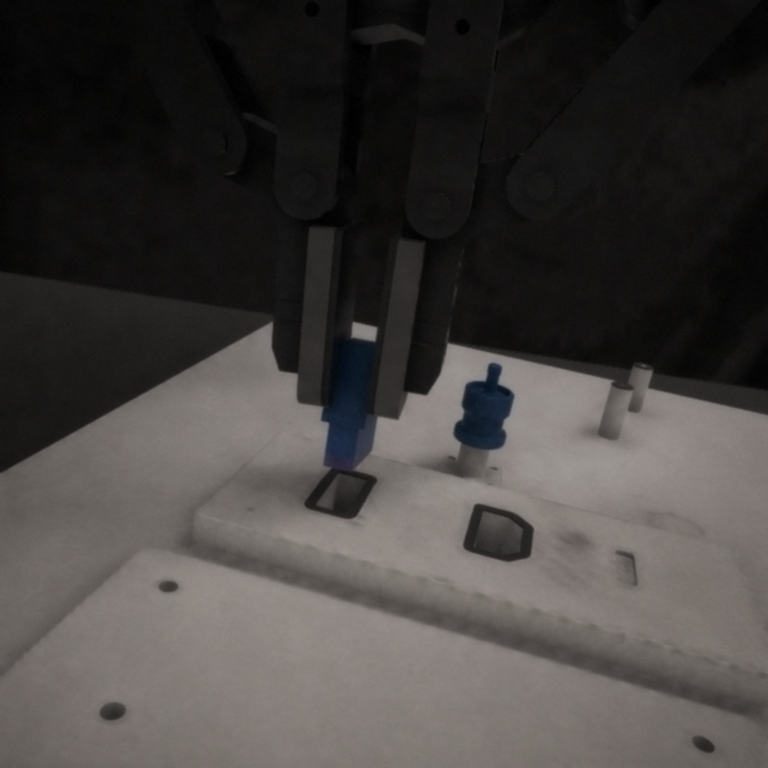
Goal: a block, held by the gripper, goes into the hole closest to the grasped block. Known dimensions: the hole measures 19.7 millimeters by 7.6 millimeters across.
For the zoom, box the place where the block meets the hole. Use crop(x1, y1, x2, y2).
crop(180, 310, 490, 620)
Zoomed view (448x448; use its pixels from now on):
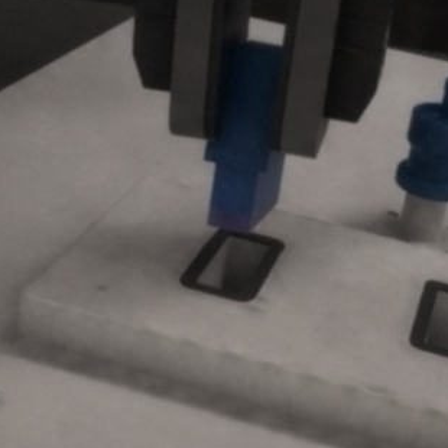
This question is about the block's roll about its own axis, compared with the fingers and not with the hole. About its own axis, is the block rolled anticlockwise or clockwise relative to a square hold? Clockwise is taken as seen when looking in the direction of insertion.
Clockwise
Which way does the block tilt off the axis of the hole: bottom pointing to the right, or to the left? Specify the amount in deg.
Right, 1°
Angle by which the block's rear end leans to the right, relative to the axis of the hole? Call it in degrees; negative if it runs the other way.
-1
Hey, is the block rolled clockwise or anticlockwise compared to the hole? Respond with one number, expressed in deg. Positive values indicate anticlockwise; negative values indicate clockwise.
-1
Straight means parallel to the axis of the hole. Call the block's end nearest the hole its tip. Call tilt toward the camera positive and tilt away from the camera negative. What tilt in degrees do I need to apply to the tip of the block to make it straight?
-6°
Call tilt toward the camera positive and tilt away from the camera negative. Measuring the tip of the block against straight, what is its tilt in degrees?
+6°
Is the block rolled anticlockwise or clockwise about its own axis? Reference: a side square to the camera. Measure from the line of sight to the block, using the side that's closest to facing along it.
Clockwise
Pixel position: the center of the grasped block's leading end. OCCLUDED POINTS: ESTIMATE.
(243, 214)
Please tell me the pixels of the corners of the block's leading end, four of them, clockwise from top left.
(206, 225), (239, 195), (277, 204), (248, 235)
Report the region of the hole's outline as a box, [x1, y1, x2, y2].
[193, 232, 272, 294]
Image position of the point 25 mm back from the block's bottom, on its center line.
(268, 60)
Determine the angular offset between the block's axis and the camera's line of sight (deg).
72°
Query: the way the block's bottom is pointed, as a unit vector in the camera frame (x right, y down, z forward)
[-0.16, 0.96, 0.22]
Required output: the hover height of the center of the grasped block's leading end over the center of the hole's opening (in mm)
8 mm
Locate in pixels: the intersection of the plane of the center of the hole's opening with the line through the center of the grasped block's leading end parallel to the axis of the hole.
(235, 261)
